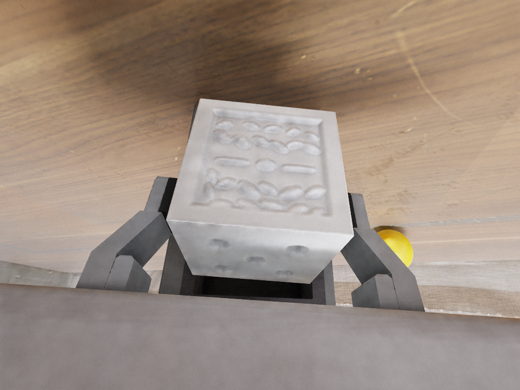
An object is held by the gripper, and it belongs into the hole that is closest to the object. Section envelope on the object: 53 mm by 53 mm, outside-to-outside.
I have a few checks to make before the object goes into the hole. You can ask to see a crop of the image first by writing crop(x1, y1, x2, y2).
crop(80, 130, 340, 390)
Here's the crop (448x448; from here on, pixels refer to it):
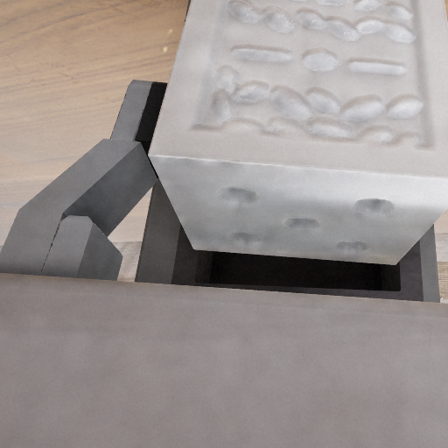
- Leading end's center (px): (301, 165)
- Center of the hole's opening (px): (302, 186)
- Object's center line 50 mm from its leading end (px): (317, 55)
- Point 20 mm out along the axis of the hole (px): (306, 165)
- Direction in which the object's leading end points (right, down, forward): [-0.08, 0.54, 0.84]
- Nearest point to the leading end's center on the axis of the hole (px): (304, 175)
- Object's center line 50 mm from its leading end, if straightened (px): (312, 80)
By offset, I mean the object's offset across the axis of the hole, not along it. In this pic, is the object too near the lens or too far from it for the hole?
Too far
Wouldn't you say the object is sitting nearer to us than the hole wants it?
No
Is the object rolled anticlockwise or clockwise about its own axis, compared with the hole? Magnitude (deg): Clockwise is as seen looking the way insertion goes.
Clockwise, 2°
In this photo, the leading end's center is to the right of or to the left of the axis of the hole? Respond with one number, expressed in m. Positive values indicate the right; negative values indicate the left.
-0.0012
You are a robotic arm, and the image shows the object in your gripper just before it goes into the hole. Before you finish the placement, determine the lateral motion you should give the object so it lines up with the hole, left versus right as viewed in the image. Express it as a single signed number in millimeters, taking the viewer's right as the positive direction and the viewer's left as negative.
+1.2 mm
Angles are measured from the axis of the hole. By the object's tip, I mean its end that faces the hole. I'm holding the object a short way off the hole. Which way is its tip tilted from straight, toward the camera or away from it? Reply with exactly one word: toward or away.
toward
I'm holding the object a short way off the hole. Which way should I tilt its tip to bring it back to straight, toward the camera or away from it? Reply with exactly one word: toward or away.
away
